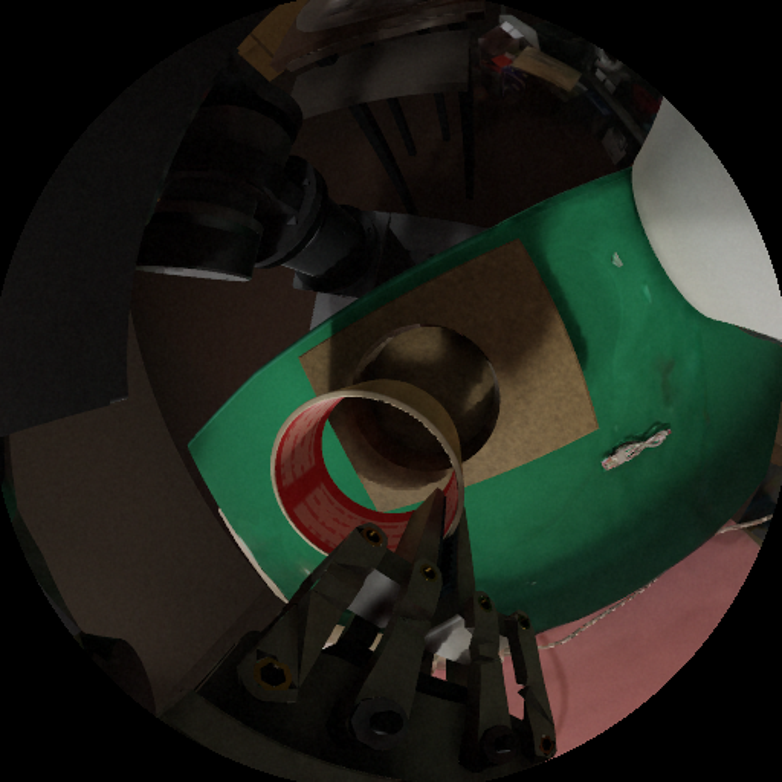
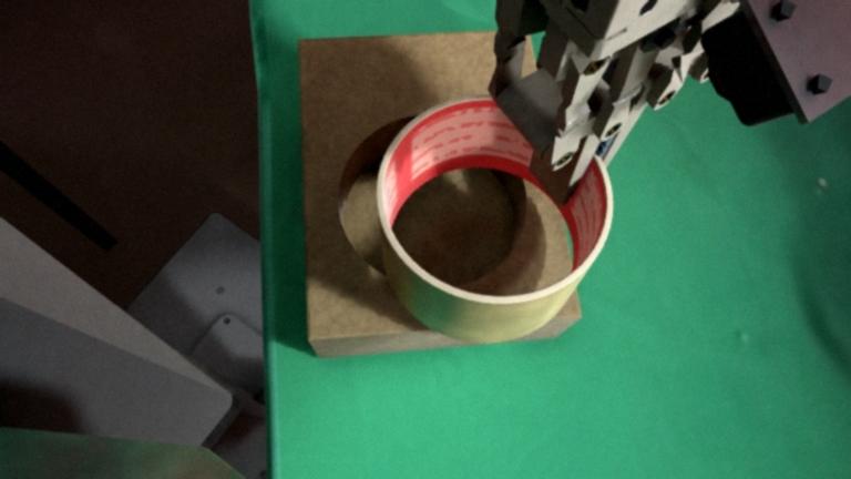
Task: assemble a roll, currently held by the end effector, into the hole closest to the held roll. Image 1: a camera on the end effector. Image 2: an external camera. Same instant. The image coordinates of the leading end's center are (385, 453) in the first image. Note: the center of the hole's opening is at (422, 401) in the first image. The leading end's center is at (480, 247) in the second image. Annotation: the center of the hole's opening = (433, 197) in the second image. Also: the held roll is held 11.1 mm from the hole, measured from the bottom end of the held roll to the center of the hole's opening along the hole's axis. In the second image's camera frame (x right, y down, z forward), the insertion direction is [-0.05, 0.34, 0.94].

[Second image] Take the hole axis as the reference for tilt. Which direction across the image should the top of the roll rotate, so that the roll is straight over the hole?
Right
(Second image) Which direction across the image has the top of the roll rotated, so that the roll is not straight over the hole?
Left
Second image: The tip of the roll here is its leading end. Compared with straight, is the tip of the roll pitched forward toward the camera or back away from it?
The tip is pitched forward toward the camera.
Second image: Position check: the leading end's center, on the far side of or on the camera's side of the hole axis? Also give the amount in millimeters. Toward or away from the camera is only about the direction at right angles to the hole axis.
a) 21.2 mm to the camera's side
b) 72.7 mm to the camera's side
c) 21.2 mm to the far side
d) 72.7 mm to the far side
a
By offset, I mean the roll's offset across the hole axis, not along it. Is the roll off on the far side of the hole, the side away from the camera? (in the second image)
No
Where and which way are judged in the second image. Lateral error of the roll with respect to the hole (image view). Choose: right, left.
Right
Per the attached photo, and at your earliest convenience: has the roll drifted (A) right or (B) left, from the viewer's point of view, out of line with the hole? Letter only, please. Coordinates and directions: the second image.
A
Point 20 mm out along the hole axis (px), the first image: (416, 410)
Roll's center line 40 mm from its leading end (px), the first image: (363, 484)
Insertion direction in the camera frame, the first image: [0.26, -0.18, 0.95]
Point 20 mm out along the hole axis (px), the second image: (436, 177)
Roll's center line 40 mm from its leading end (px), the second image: (491, 202)
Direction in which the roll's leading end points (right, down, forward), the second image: [-0.02, 0.41, 0.91]
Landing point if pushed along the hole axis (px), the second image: (477, 256)
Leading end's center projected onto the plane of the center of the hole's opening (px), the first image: (390, 446)
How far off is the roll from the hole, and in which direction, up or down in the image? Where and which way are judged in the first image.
27.6 mm down
